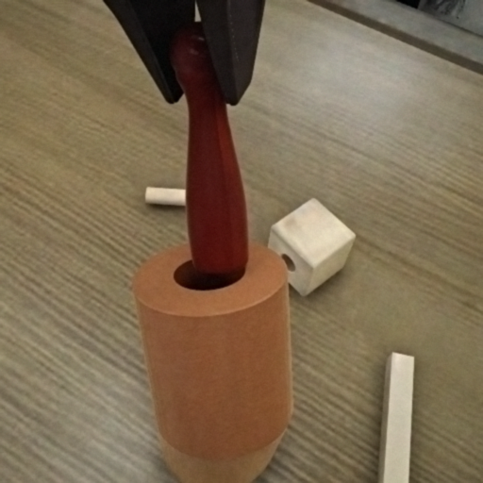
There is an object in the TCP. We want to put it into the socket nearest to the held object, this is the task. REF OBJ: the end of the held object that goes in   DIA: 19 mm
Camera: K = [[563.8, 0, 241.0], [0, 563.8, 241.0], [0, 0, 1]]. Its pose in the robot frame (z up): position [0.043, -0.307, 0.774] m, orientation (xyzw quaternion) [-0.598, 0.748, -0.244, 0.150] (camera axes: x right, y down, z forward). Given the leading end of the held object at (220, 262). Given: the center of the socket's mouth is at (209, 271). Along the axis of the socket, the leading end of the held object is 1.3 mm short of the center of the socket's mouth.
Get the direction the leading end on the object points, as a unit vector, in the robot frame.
[-0.58, 0.02, -0.81]
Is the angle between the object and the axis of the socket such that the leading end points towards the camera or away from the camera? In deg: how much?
3° towards
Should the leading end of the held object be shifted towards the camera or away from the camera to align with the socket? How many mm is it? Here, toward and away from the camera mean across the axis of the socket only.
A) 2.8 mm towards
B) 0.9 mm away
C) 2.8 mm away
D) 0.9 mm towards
A
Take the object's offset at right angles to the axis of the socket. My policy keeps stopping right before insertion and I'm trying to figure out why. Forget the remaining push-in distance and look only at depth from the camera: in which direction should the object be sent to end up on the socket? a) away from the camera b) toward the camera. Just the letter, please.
b
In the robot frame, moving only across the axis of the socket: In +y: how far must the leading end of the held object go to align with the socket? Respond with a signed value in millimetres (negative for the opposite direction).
4.2
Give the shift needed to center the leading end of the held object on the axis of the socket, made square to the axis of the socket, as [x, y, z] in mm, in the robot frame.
[-1.9, 4.2, 1.2]
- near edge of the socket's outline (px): (211, 290)
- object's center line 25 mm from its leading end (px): (214, 187)
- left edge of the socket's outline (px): (173, 275)
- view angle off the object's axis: 66°
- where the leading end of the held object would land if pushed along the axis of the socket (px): (221, 266)
